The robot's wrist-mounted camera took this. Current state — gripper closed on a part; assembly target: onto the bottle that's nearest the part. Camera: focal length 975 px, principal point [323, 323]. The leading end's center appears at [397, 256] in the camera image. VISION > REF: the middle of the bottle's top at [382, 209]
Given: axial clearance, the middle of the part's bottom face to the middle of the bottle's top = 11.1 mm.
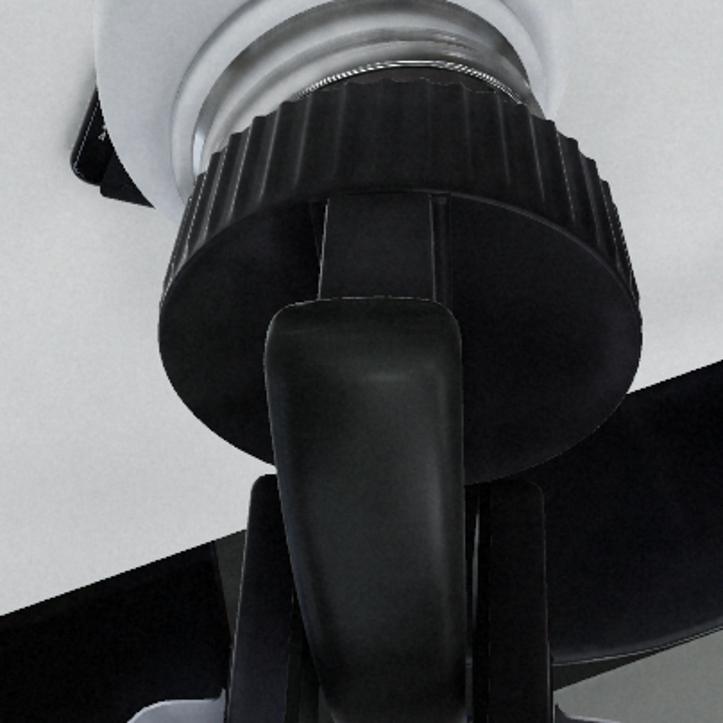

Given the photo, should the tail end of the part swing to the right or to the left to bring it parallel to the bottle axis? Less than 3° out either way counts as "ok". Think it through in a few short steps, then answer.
Leading end at [397, 256]
50 mm back along its center line: [392, 542]
If it were straight, that would be at [490, 535]
The difference has a component of 94.9 px to the left
At about 7.99 px/mm, that's 94.9 / 7.99 = 11.9 mm
Its tail end leans asin(11.9 / 50) = 14° that way, so its leading end points to the right
Final answer: Right
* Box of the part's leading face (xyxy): [183, 76, 618, 385]
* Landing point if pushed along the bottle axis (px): [381, 209]
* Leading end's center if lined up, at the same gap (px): [398, 256]
